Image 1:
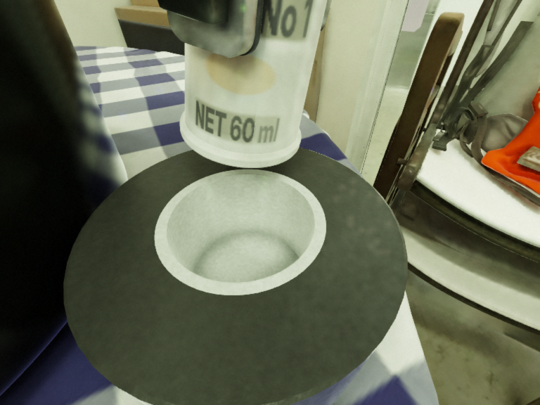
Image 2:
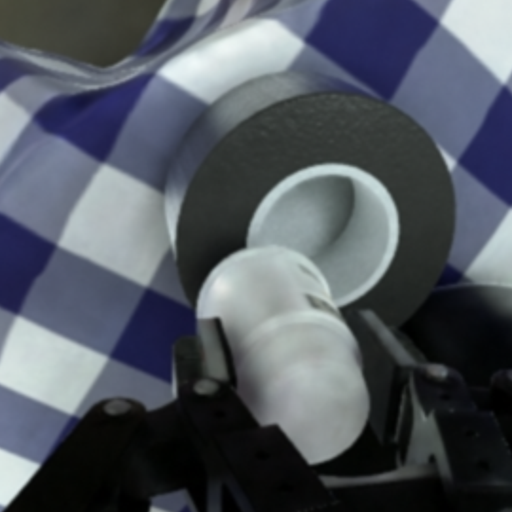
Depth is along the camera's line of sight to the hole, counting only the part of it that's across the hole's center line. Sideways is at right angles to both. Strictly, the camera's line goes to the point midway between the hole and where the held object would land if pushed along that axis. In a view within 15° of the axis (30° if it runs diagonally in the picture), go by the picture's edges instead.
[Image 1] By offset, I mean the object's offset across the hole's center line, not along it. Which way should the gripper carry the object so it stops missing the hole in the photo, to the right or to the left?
It should carry it to the left.
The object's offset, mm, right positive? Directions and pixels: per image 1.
3 mm
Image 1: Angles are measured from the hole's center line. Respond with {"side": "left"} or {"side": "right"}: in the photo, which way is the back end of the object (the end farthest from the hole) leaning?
{"side": "right"}
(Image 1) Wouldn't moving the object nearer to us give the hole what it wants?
Yes
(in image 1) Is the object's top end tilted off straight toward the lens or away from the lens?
Toward the lens, 4 degrees.
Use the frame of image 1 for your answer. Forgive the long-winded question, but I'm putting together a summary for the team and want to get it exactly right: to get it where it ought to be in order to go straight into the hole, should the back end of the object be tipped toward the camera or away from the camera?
Away
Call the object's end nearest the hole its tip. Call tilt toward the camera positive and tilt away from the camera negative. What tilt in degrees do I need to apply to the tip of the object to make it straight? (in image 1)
+4°
